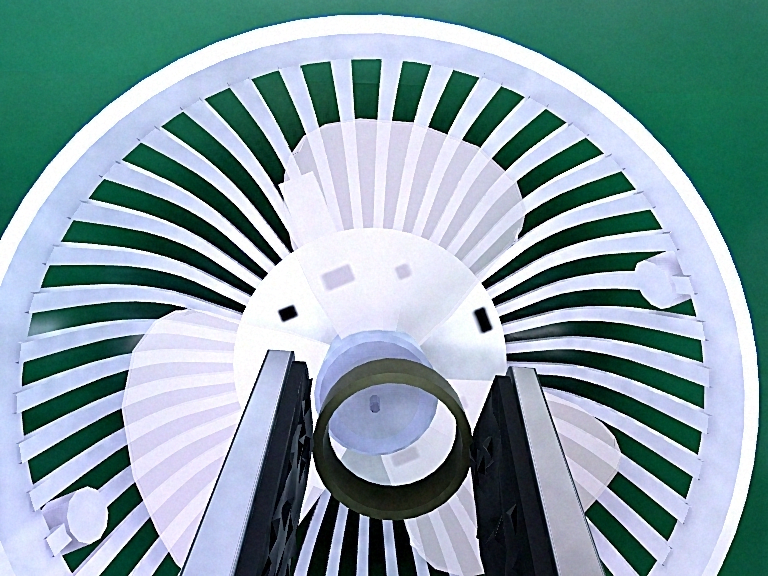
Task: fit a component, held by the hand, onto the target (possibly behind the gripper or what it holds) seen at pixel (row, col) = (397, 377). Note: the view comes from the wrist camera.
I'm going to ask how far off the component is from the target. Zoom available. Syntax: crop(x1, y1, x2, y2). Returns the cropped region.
crop(270, 250, 550, 530)
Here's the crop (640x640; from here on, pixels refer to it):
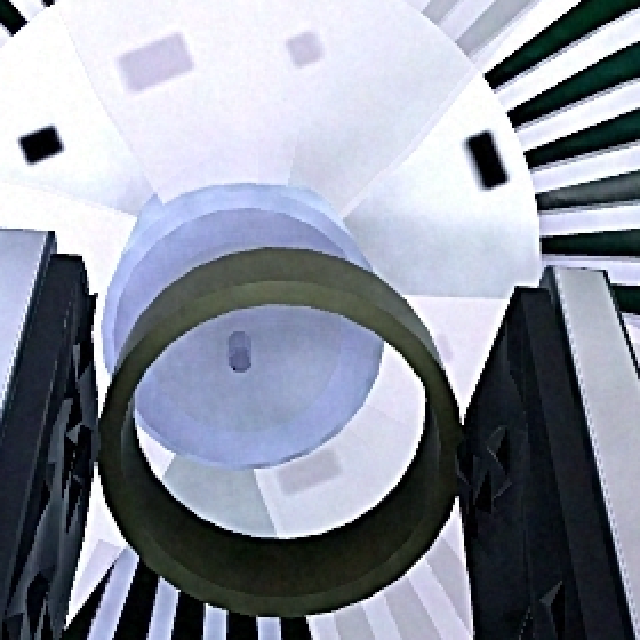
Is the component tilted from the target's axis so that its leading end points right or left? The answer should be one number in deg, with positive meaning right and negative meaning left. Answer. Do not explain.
4
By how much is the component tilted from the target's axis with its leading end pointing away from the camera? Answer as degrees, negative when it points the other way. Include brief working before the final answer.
If it were straight, the component would be seen about 22° from end-on
It's seen about 28° from end-on
Its tail end leans 28 - 22 = 6° farther from the camera, so its leading end points closer to the camera
So: -6
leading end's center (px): (279, 407)
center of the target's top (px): (245, 337)
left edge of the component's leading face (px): (112, 425)
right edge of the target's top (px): (382, 318)
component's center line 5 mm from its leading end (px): (279, 438)
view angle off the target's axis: 18°
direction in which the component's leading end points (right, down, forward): [0.01, -0.18, 0.98]
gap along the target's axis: 19.9 mm
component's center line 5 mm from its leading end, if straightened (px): (283, 431)
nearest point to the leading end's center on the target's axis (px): (252, 411)
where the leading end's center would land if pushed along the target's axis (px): (267, 333)
